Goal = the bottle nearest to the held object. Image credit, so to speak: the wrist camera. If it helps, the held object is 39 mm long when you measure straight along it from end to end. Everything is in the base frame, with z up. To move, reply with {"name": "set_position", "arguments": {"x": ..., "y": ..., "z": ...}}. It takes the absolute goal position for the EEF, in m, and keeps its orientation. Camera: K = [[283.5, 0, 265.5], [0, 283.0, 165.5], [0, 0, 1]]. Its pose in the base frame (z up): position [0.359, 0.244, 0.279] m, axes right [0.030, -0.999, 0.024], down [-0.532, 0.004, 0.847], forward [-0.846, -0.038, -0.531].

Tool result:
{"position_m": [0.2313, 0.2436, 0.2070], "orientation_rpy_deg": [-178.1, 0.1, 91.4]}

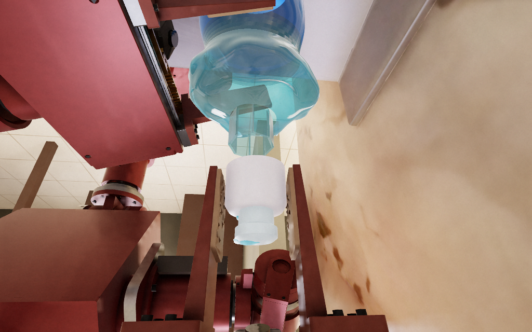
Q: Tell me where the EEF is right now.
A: [0.2313, 0.2436, 0.2070]
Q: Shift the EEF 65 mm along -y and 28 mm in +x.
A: {"name": "set_position", "arguments": {"x": 0.2593, "y": 0.1786, "z": 0.2070}}
